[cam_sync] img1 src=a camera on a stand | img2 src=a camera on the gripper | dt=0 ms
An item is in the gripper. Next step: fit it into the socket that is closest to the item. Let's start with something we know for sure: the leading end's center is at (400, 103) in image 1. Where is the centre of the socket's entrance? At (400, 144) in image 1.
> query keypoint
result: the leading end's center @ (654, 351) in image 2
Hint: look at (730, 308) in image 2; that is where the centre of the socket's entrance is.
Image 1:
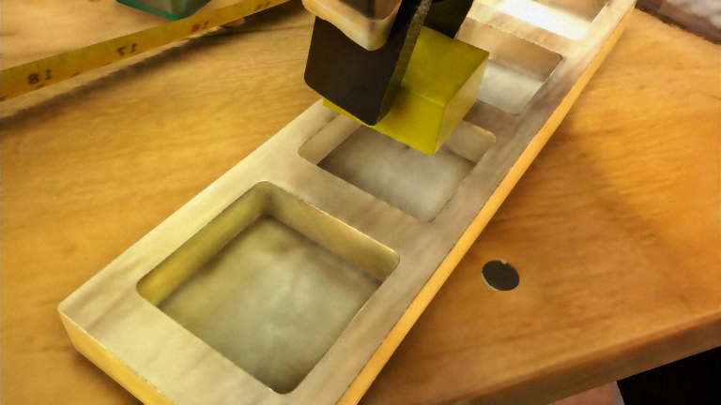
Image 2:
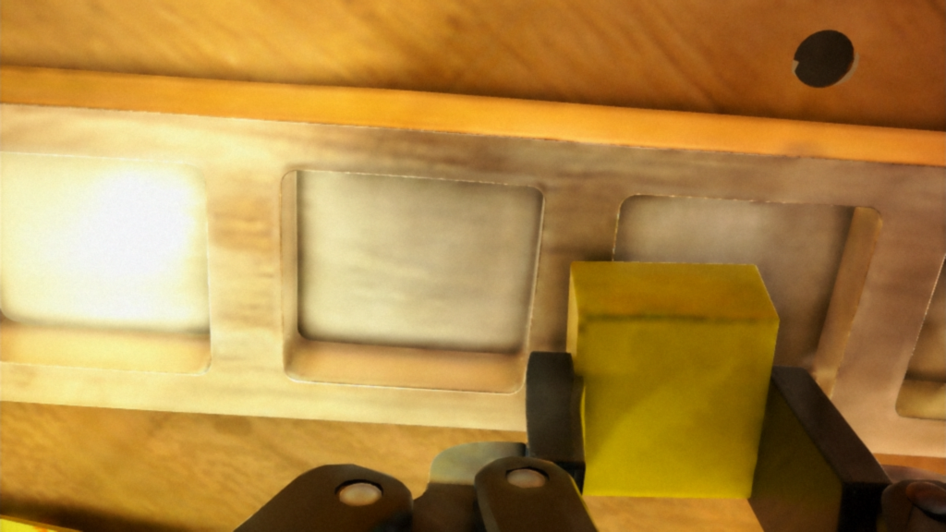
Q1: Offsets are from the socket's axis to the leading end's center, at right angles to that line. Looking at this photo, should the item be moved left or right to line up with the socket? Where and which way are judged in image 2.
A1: It should be moved right.
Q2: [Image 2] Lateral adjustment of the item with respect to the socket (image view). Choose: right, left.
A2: Right
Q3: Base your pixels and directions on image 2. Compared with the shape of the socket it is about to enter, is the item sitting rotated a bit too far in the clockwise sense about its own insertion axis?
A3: No
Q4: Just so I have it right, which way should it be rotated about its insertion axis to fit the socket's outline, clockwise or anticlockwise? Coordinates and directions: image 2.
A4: Clockwise
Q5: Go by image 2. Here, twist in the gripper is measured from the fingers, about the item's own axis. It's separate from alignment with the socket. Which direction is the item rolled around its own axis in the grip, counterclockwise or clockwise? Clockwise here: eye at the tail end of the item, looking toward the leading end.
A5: counterclockwise
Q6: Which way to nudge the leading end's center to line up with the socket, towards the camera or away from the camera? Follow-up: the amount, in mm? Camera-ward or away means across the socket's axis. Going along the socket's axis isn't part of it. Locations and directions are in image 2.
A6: 2 mm towards
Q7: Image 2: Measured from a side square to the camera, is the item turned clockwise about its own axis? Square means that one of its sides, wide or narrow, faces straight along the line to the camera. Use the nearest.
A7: yes
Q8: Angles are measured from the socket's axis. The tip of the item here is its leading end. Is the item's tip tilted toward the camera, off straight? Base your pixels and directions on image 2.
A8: No.
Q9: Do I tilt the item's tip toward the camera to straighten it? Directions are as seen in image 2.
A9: Yes.
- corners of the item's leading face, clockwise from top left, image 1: (321, 105), (373, 57), (476, 101), (433, 158)
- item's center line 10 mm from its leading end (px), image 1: (407, 72)
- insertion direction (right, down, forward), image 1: [-0.09, 0.68, 0.72]
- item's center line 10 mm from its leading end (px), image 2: (663, 387)
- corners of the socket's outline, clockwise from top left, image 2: (621, 191), (884, 207), (826, 414), (591, 400)
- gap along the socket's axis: 3 mm
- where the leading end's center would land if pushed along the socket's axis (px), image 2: (652, 341)
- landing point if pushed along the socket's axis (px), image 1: (399, 112)
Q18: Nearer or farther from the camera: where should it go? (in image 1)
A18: nearer
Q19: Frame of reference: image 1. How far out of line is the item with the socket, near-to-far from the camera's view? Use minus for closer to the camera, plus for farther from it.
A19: +13 mm
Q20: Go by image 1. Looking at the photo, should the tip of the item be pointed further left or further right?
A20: It should be pointed further right.
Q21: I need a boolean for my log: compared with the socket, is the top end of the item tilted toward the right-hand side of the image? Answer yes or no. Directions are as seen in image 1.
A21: yes
